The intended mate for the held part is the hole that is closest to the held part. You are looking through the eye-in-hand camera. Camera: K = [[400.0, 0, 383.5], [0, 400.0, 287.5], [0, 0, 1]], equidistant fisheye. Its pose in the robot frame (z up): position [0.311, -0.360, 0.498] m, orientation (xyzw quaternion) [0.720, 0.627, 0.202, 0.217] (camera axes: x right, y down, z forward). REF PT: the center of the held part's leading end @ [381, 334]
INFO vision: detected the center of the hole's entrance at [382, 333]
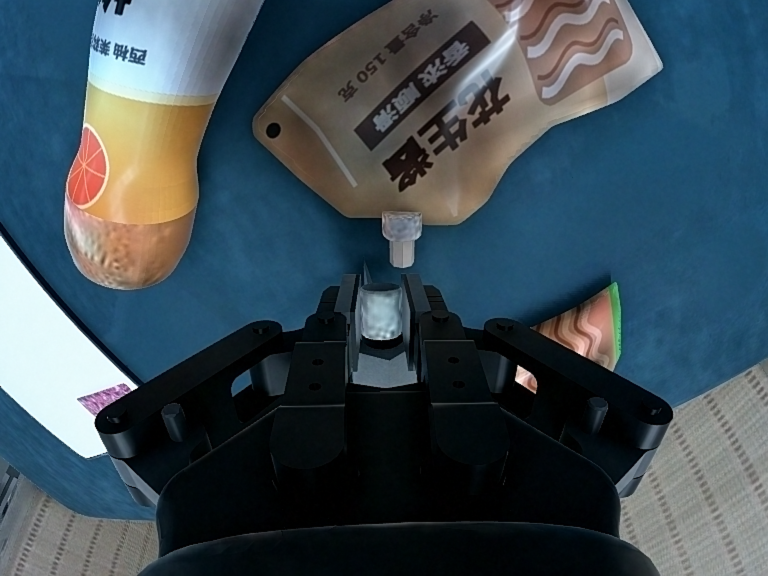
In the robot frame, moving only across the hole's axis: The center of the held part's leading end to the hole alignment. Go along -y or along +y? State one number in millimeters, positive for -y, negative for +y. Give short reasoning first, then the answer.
Move right ≈ 0.6 mm, along [0.12, 0.99, 0.00]
Move to the far side ≈ 5.9 mm, along [0.00, 0.00, -1.00]
y: 0.6 × 0.99 + 5.9 × 0.0 = 0.6 mm
So: -0.6

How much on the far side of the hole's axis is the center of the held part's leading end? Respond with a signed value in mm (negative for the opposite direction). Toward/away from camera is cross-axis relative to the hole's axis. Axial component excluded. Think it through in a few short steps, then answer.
Leading end at [381, 334], hole at [382, 333]
Gap along the axis ≈ 5.1 mm
Pushed straight in, it lands at [381, 343]
Its miss has a component of 9.6 px to the near side
Scale that way ≈ 1.63 px/mm
Offset = 9.6 / 1.63 = 5.9 mm
So: -5.9

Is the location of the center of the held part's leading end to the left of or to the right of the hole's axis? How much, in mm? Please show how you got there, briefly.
Leading end at [381, 334], hole at [382, 333]
Gap along the axis ≈ 5.1 mm
Pushed straight in, it lands at [381, 343]
Its miss has a component of 1.4 px left
Scale that way ≈ 2.45 px/mm
Offset = 1.4 / 2.45 = 0.6 mm
So: left, 0.6 mm

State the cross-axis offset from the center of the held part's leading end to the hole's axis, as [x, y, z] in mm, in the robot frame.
[0.1, 0.6, -5.9]

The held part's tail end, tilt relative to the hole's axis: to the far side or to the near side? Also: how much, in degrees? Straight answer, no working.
far side, 21°

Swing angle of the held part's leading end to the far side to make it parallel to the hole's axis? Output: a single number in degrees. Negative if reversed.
21

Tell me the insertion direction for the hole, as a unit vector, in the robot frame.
[0.99, -0.12, 0.00]
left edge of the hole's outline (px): [359, 334]
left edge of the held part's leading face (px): [360, 334]
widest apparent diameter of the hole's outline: 45 px
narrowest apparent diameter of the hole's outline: 30 px
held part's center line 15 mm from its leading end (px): [380, 297]
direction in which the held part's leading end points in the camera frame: [0.01, 0.97, 0.24]
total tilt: 21°
